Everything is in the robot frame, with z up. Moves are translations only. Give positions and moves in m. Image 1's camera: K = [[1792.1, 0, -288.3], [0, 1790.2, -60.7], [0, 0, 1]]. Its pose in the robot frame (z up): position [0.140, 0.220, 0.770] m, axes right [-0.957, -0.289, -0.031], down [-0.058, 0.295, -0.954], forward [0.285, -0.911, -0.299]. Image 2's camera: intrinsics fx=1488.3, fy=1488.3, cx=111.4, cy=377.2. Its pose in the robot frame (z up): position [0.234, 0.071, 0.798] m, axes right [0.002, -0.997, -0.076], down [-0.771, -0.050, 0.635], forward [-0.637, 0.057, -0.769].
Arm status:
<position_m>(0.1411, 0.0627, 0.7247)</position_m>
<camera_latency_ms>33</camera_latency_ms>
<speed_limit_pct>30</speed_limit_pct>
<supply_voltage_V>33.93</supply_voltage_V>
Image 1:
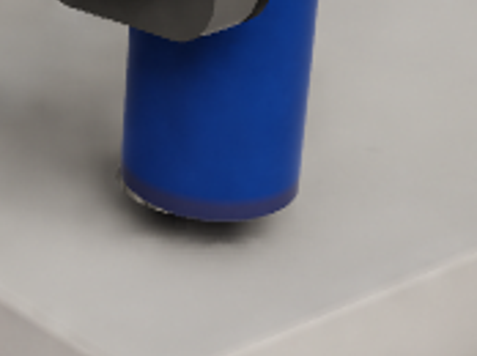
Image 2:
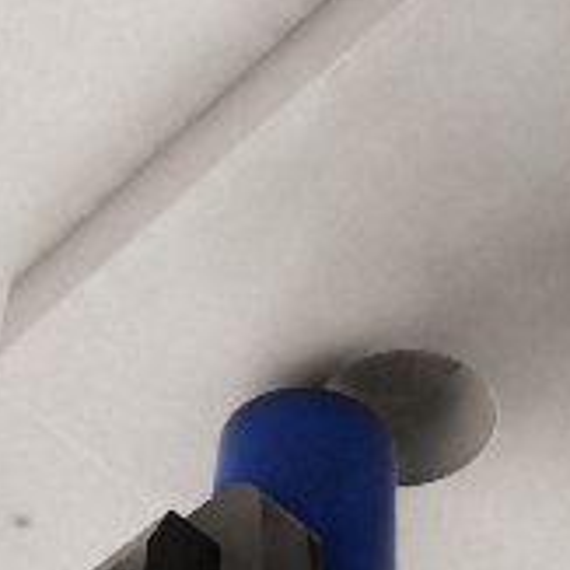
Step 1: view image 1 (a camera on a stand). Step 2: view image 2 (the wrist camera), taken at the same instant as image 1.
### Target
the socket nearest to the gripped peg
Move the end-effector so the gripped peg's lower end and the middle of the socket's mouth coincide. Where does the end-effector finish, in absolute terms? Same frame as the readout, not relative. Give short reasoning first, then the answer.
Now at (0.1411, 0.0627, 0.7247)
Move by (0.0005, -0.0091, -0.0041)
x: 0.1411 + 0.0005 = 0.1416
y: 0.0627 - 0.0091 = 0.0536
z: 0.7247 - 0.0041 = 0.7206
Answer: (0.1416, 0.0536, 0.7206)
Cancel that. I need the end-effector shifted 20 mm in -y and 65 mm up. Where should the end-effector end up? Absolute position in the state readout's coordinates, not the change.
(0.1411, 0.0427, 0.7897)
